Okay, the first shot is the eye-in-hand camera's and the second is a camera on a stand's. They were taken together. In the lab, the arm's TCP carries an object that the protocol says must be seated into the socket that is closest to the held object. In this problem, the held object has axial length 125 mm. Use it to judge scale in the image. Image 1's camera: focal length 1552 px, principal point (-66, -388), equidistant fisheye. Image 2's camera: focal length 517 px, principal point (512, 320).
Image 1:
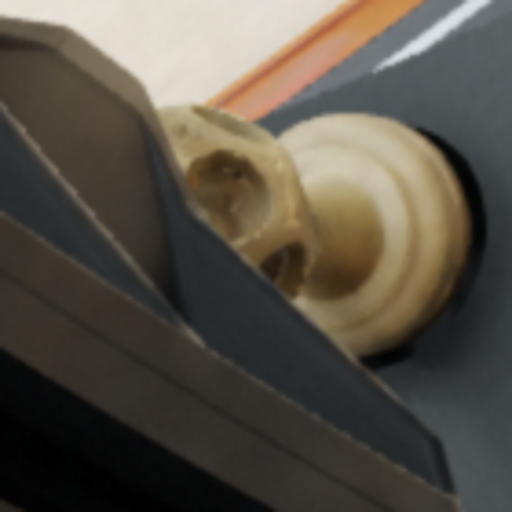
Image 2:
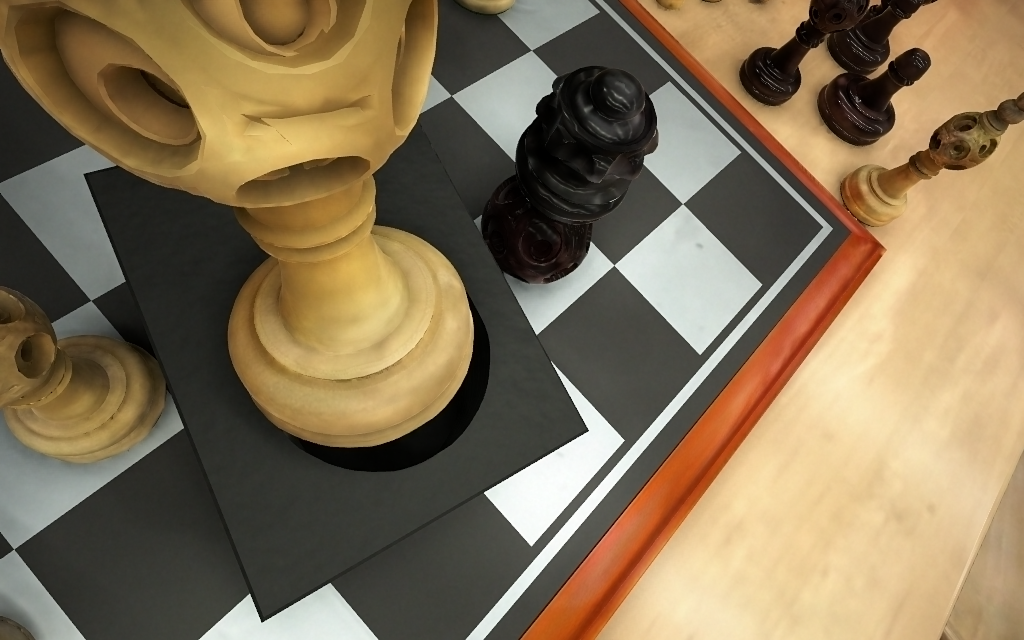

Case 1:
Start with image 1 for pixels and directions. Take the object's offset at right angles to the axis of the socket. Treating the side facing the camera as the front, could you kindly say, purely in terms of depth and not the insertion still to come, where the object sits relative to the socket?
In front of it
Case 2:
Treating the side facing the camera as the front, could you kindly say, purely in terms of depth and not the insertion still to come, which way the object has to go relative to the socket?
Toward the back
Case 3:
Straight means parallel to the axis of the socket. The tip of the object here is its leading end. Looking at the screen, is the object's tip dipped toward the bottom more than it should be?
No
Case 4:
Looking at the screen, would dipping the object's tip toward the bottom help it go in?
Yes
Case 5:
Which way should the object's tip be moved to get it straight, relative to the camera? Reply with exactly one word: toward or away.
toward
